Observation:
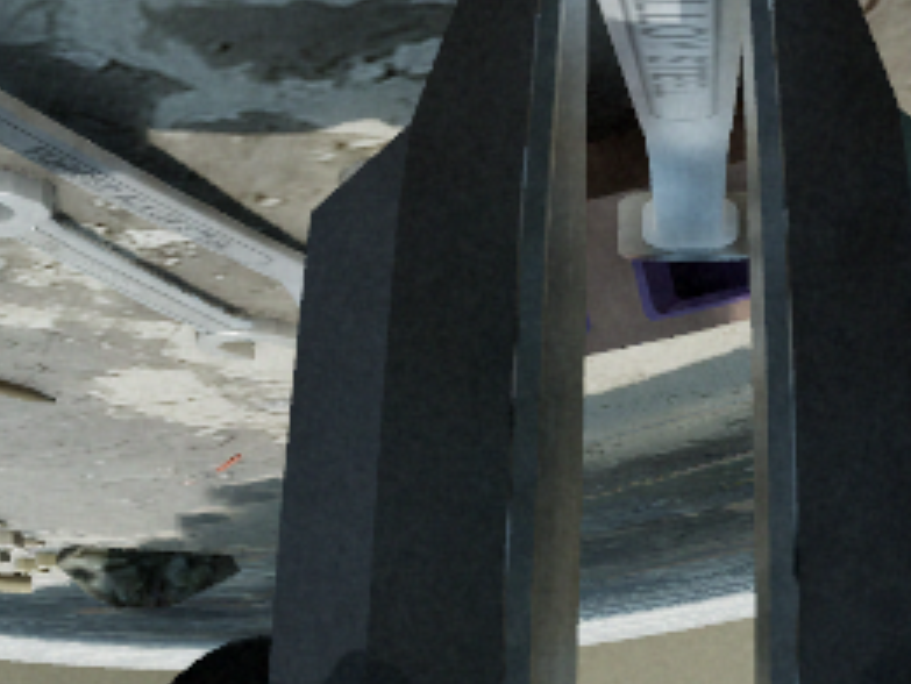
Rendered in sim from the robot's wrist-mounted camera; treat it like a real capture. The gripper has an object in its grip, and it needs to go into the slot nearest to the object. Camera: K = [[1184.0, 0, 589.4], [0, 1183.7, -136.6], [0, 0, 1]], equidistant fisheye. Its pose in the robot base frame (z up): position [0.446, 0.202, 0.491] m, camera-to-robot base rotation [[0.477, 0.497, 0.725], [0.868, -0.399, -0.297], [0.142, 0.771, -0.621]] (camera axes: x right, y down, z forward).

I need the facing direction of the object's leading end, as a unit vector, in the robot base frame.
[0.90, -0.35, -0.26]

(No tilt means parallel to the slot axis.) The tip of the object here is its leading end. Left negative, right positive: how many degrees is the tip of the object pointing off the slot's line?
-8°

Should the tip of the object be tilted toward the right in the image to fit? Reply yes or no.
yes

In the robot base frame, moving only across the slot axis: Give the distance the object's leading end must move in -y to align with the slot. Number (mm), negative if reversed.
+1.4

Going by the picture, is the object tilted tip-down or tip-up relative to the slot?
tip-down

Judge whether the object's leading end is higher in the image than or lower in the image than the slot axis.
Higher

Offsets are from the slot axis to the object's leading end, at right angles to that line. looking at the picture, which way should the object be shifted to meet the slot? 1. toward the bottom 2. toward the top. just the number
1

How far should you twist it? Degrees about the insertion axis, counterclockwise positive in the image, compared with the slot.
+13

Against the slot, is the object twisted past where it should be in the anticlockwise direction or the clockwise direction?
clockwise
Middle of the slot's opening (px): (713, 269)
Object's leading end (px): (691, 232)
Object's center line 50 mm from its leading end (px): (688, 205)
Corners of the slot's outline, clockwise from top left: (639, 252), (771, 220), (787, 284), (655, 316)
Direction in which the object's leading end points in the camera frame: [0.09, 0.38, 0.92]
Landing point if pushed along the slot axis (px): (706, 227)
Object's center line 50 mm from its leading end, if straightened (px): (643, 248)
